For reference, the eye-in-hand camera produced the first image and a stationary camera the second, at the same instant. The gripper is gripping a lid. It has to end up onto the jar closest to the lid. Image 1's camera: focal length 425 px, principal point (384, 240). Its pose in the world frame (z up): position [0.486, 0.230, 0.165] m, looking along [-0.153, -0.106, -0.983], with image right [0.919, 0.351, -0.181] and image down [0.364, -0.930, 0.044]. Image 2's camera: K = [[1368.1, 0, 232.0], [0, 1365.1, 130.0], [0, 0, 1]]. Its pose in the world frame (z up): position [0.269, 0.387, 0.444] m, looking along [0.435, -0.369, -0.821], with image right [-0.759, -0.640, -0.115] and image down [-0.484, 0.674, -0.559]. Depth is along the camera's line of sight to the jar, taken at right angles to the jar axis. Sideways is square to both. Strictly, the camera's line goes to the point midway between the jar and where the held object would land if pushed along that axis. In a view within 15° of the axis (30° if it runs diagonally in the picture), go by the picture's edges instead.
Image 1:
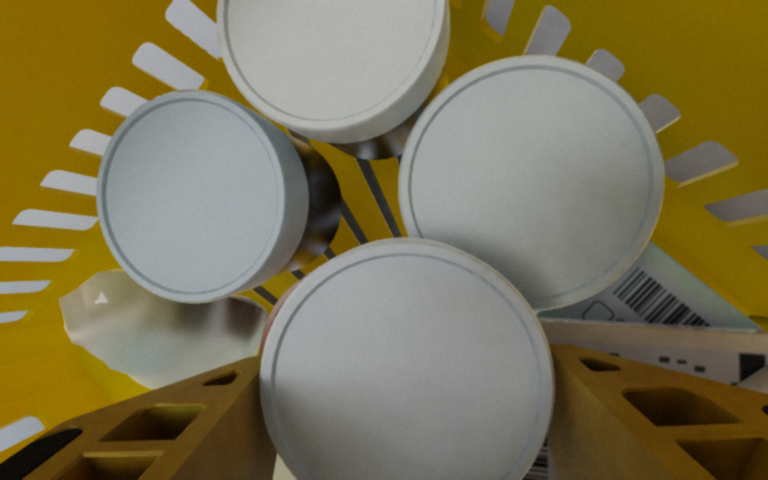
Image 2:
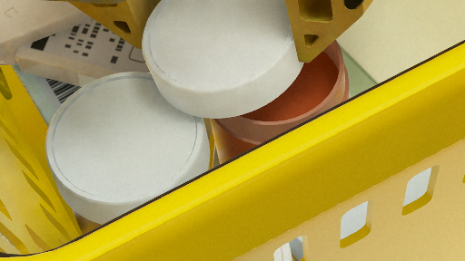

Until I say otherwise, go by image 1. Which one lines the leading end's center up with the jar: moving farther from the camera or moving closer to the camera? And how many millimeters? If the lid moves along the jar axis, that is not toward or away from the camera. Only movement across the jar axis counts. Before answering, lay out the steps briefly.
Image 1: leading end at (404, 362), jar at (352, 364)
Image 2: leading end at (230, 54), jar at (273, 67)
Let g be the gap along the axis, d the offset away from image 1's camera, and s the offset to the right in image 1
s ≈ 9.9 mm
In image 1 it looks -7.2 mm out along the axis: 0.4 g + 0.91 d - 0.1 s = -7.2
In image 2 it looks 6.5 mm out along the axis: 0.6 g + 0.46 d + 0.65 s = 6.5
Solving: g = 8.1 mm, d = -10.4 mm
Answer: 10.4 mm farther
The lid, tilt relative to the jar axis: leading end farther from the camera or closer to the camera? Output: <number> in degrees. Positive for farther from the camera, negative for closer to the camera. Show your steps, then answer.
Leading end at (404, 362)
10 mm back along its center line: (404, 379)
If it were straight, that would be at (397, 379)
The difference has a component of 3.7 px closer to the camera
At about 4.94 px/mm, that's 3.7 / 4.94 = 0.7 mm
Its tail end leans asin(0.7 / 10) = 4° that way, so its leading end points farther from the camera
Answer: 4
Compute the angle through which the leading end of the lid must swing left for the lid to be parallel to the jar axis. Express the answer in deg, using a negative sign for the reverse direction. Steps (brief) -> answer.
Leading end at (404, 362)
10 mm back along its center line: (404, 379)
If it were straight, that would be at (397, 379)
The difference has a component of 5.9 px right
At about 5.26 px/mm, that's 5.9 / 5.26 = 1.1 mm
Its tail end leans asin(1.1 / 10) = 6° that way, so its leading end points left
Answer: -6
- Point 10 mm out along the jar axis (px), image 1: (341, 379)
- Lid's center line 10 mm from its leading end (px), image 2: (222, 36)
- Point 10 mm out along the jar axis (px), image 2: (270, 49)
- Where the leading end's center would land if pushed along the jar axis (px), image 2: (232, 68)
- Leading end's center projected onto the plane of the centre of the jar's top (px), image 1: (409, 351)
